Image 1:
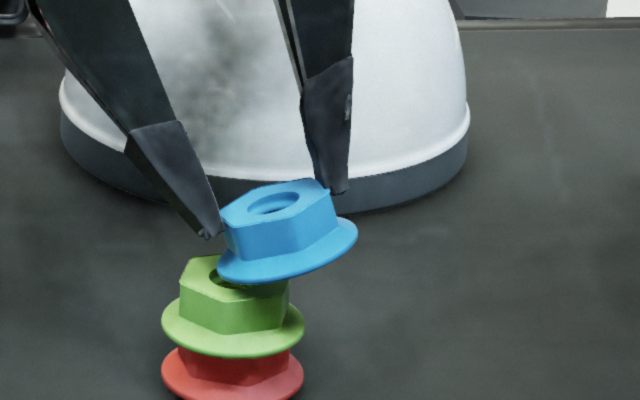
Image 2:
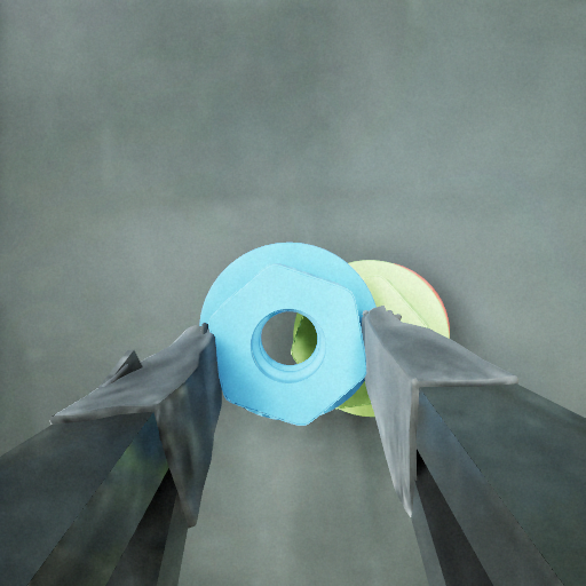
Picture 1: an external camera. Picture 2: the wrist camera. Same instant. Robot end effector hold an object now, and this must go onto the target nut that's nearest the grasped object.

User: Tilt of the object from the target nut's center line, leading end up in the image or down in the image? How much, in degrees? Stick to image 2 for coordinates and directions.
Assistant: up, 7°

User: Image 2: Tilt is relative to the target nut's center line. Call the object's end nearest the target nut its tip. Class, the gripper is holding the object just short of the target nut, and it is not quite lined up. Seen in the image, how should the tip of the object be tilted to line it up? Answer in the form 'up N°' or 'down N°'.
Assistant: down 7°
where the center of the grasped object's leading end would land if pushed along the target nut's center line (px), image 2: [300, 330]
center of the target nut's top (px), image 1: [235, 275]
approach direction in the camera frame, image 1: [-0.06, 0.91, 0.40]
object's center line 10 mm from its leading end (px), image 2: [288, 342]
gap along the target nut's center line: 7 mm
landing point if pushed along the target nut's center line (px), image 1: [286, 279]
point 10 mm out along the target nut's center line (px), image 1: [237, 237]
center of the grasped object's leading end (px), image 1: [288, 253]
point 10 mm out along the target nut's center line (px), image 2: [346, 346]

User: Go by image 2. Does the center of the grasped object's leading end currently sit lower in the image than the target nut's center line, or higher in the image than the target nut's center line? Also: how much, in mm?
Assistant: higher, 2 mm

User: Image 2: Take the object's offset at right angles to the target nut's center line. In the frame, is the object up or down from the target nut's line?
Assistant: It's up from the line in the frame.
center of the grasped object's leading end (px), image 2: [289, 331]
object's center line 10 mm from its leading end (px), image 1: [276, 214]
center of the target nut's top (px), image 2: [357, 342]

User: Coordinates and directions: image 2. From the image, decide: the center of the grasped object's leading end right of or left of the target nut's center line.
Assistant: left

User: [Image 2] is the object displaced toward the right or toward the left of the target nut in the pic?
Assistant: toward the left
